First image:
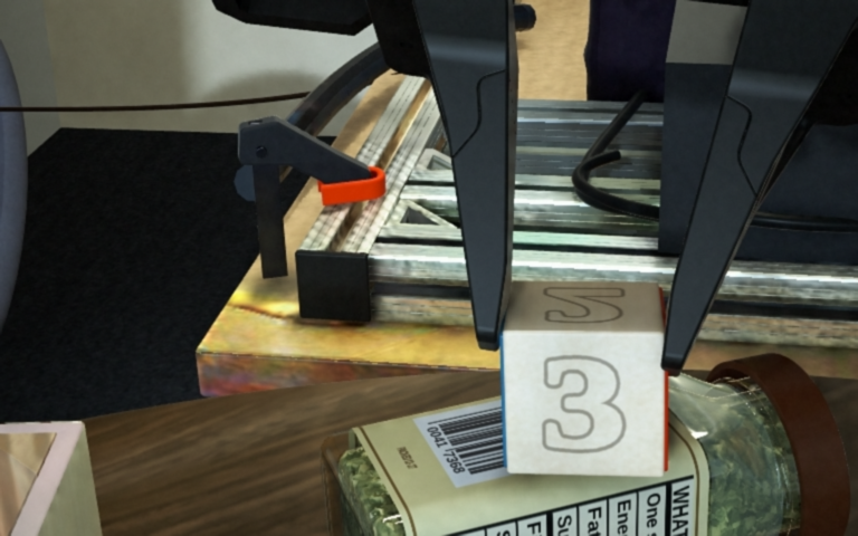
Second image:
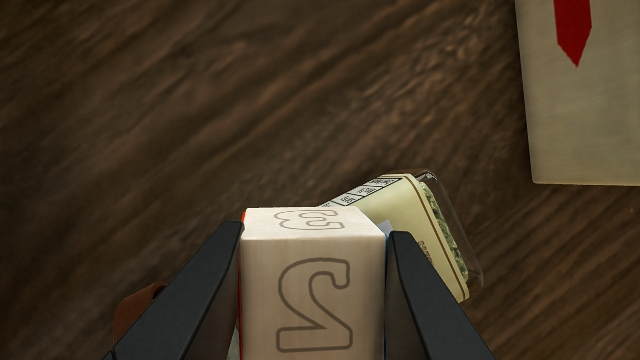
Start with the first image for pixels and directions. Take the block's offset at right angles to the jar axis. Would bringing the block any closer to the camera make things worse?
Yes
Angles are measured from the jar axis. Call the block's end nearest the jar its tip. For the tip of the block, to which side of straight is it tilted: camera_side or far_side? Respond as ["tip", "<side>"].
["tip", "camera_side"]
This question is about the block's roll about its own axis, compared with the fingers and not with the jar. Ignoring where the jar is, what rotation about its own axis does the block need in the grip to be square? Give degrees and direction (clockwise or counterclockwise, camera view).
4° clockwise
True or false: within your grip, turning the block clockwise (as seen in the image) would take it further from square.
False
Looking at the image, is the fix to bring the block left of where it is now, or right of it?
The fix is to bring it left.
